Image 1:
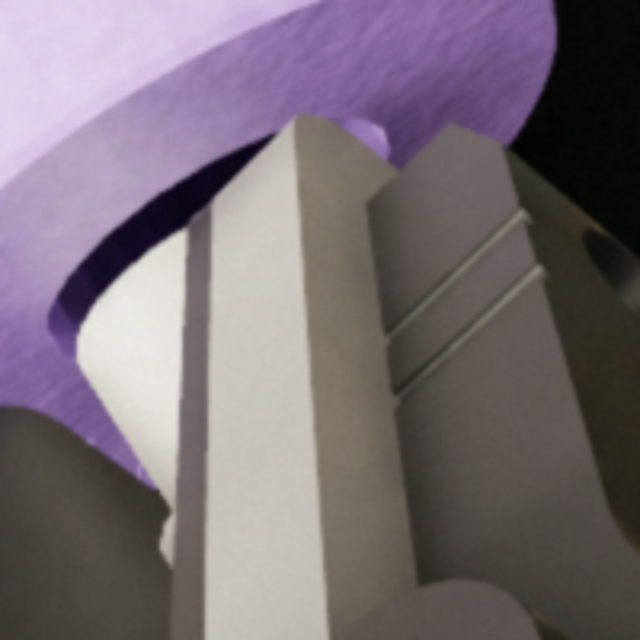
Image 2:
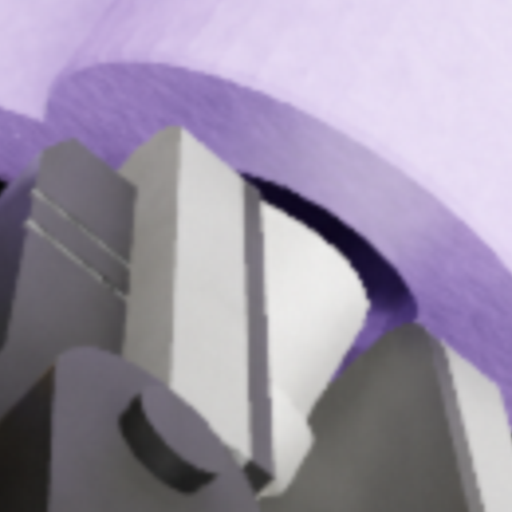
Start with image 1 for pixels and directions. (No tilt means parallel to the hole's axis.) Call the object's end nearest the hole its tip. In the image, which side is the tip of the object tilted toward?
Left
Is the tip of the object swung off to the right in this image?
No.
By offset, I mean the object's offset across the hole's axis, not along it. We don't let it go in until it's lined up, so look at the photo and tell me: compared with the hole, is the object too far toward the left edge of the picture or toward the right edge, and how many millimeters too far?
Toward the left edge, 1.7 mm
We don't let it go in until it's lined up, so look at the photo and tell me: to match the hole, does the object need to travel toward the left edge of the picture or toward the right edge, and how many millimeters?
Toward the right edge, 1.7 mm
